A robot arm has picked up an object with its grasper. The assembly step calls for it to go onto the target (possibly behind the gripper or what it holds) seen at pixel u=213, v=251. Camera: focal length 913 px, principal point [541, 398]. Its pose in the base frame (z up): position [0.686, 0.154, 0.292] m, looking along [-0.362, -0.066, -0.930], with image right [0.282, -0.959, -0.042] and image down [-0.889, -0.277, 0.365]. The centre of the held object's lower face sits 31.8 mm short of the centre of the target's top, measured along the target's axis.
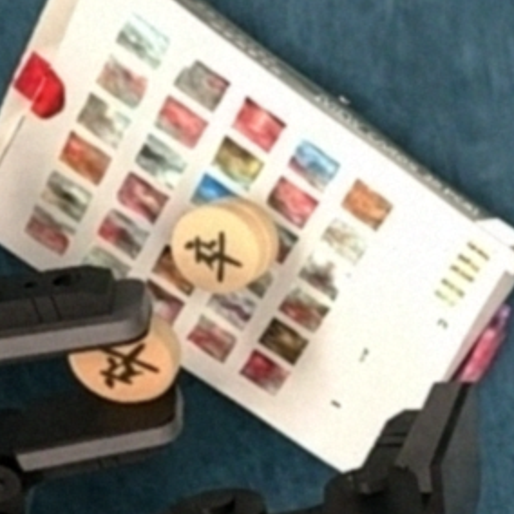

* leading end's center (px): [131, 343]
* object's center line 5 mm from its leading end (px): [126, 353]
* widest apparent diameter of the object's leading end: 106 px
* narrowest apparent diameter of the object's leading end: 78 px
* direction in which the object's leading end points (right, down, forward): [-0.09, -0.59, 0.80]
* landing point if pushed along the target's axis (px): [181, 309]

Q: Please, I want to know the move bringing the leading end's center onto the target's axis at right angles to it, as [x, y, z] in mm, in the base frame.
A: [19.8, -6.4, 0.0]

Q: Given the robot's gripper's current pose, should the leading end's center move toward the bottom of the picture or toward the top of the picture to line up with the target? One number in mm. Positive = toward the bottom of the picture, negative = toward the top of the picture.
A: -17.2

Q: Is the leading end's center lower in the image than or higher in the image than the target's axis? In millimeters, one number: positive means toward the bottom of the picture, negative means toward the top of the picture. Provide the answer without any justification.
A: 17.2

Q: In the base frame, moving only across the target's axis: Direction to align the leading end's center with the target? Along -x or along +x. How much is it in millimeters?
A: 19.8 mm +x

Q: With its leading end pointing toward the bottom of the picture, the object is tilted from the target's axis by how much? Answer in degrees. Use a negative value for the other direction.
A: -15

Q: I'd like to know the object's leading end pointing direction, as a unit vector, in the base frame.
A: [0.21, 0.19, -0.96]

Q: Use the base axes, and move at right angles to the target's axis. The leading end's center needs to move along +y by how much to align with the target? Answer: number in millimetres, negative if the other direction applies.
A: -6.4
